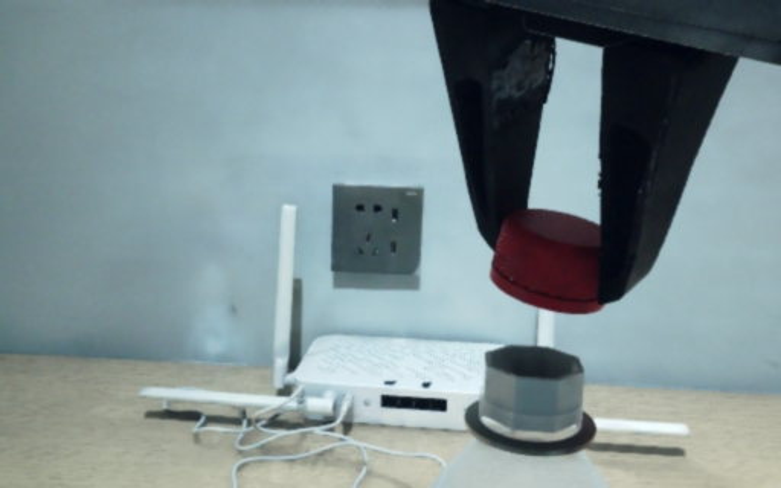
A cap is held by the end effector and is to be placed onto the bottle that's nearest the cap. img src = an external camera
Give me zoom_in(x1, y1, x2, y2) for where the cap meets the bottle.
zoom_in(440, 208, 720, 488)
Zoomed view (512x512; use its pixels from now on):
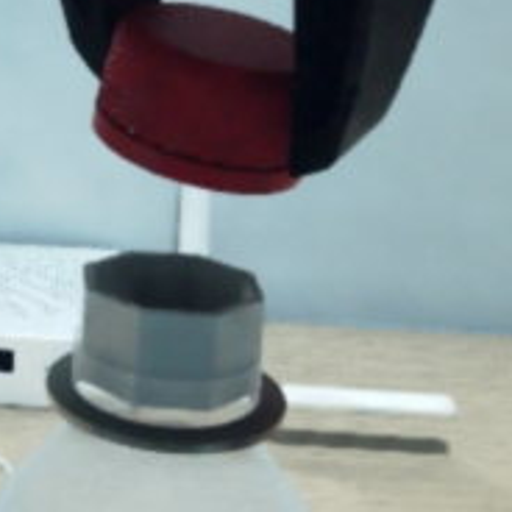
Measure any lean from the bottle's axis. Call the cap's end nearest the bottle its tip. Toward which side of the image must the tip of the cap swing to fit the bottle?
Right
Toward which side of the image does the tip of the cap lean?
Left
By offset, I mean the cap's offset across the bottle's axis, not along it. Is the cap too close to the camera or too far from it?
Too far
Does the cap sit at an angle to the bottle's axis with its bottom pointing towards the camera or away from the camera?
away
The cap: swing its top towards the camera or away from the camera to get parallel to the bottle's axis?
away
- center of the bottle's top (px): [171, 280]
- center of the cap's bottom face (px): [196, 144]
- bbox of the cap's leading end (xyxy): [91, 100, 303, 195]
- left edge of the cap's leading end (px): [91, 118]
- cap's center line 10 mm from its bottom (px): [214, 80]
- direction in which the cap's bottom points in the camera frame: [-0.17, 0.92, 0.35]
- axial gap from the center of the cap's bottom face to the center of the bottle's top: 16.6 mm
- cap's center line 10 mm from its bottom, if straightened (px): [201, 76]
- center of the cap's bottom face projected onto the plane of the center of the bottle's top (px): [188, 254]
